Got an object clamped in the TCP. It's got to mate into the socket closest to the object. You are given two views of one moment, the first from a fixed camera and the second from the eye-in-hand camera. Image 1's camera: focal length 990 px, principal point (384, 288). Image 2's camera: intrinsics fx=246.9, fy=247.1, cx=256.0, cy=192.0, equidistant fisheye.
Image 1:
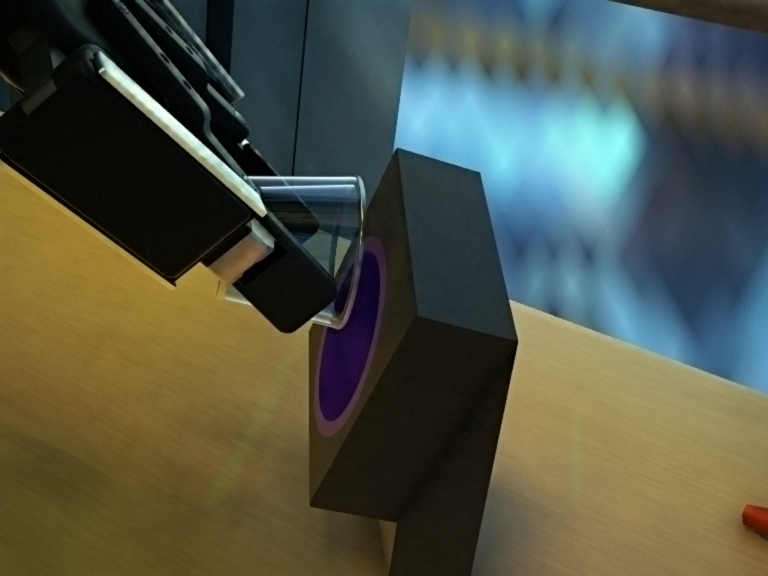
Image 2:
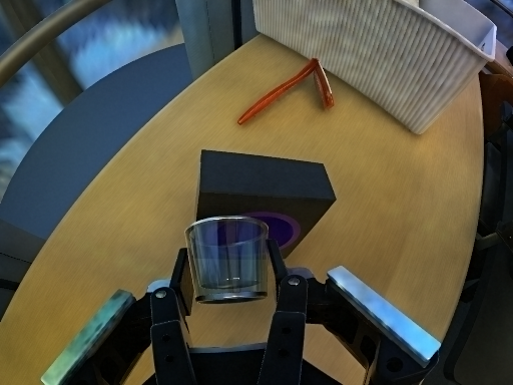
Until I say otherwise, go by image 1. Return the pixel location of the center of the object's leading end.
(348, 252)

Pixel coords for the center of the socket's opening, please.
(347, 335)

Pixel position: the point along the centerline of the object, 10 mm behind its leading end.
(317, 248)

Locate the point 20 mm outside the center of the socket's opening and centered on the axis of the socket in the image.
(286, 320)

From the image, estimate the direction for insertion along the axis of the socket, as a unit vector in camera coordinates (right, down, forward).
[0.93, 0.24, 0.29]

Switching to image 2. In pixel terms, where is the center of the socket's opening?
(253, 238)

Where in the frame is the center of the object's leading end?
(226, 232)

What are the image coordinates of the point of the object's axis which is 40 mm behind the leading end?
(231, 300)

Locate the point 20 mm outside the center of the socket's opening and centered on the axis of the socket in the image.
(256, 265)

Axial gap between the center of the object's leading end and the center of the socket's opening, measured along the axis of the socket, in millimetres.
5 mm

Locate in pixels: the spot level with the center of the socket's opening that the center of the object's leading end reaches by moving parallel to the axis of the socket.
(226, 225)

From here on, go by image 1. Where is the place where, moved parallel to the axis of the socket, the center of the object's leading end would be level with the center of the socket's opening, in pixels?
(362, 256)

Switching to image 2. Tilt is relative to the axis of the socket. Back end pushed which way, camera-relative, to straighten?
Toward the camera.

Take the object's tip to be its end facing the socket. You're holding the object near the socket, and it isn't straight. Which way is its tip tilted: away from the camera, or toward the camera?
toward

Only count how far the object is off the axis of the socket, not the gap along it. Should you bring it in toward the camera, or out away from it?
Out away from it

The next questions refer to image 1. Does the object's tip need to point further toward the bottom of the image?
Yes

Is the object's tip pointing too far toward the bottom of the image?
No
